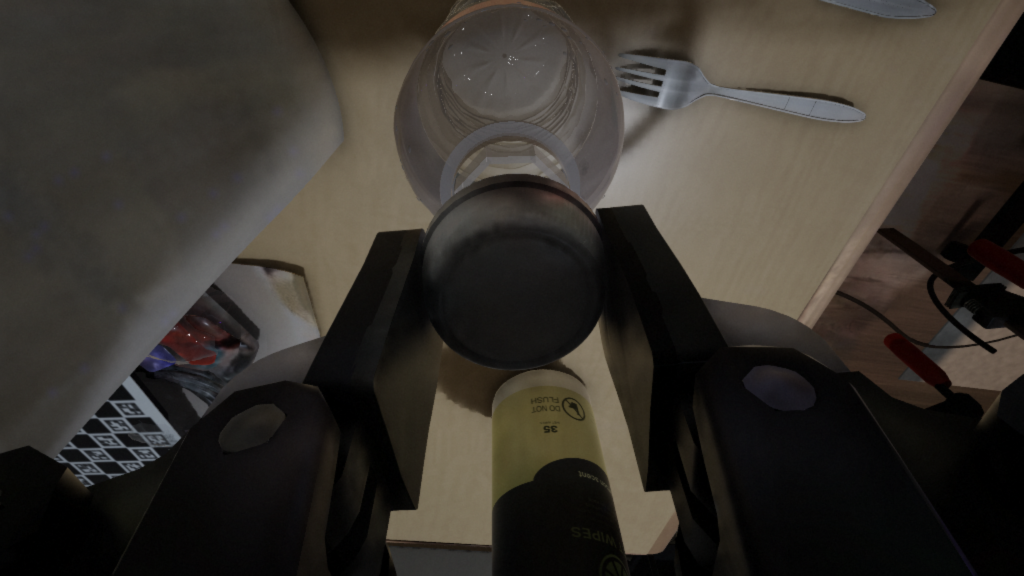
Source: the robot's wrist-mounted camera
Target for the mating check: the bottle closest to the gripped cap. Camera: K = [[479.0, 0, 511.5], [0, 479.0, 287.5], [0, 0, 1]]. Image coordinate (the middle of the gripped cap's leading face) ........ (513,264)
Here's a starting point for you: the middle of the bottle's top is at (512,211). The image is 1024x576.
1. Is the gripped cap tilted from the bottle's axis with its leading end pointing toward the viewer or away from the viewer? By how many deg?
2° away

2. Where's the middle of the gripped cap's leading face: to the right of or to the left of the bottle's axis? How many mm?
0.3 mm left

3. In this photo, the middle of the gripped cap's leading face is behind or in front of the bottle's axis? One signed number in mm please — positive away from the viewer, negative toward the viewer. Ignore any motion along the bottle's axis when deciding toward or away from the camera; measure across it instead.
-2.3

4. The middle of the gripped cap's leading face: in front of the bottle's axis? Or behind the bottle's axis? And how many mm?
2.3 mm in front

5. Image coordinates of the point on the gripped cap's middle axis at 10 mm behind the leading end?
(516,299)

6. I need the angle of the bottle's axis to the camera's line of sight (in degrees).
25

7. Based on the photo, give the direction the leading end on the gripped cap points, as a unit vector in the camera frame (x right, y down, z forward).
[-0.04, -0.54, 0.84]

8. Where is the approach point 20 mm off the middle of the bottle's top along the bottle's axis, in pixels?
(515,262)

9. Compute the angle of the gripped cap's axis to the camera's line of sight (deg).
30

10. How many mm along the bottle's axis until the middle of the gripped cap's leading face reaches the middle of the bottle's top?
24.4 mm

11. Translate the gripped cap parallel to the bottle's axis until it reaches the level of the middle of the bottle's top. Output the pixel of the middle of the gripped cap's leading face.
(509,200)

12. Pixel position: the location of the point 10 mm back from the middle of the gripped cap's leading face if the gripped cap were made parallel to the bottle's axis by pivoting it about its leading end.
(515,300)
